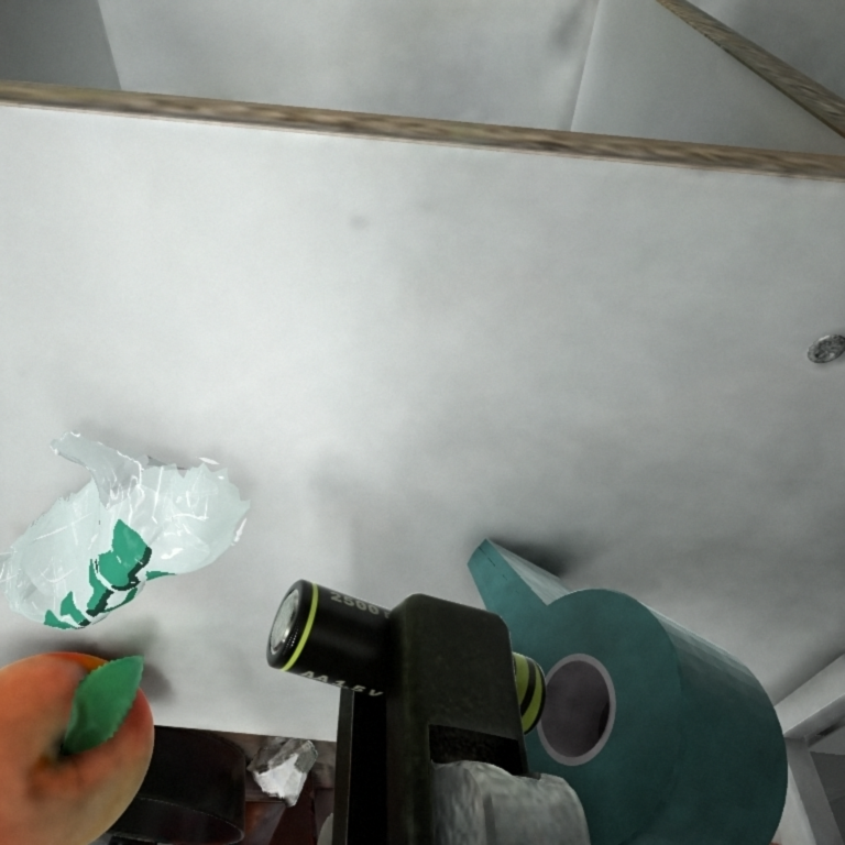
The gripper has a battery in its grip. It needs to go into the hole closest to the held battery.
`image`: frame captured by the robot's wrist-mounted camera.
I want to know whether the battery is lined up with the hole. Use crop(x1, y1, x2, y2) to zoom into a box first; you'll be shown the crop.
crop(230, 405, 670, 845)
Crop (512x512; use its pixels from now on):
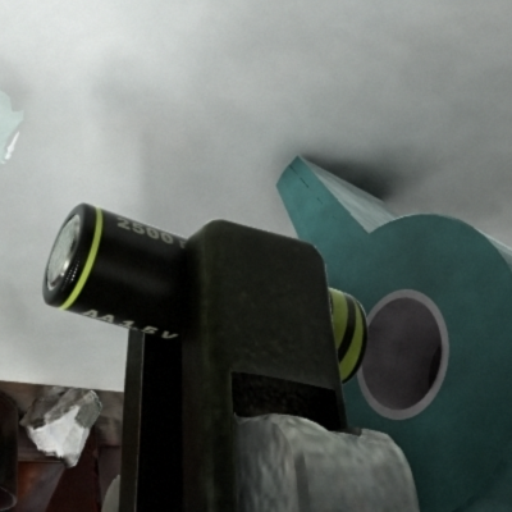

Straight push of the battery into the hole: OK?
Not yet. Swing the battery's back end 4° up in the image and 4° toward the camera, pivoting on its leading end. Move the battery 2 mm up in the image. Then push it straight in.
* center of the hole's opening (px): [399, 351]
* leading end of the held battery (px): [347, 342]
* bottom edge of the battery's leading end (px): [337, 385]
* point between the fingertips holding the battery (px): [223, 260]
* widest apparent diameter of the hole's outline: 113 px
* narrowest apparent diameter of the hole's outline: 80 px
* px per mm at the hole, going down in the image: 6.2
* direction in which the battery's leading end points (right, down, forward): [0.85, 0.41, 0.34]
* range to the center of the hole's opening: 13.5 cm
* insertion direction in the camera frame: [0.79, 0.48, 0.38]
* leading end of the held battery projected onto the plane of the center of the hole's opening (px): [399, 363]
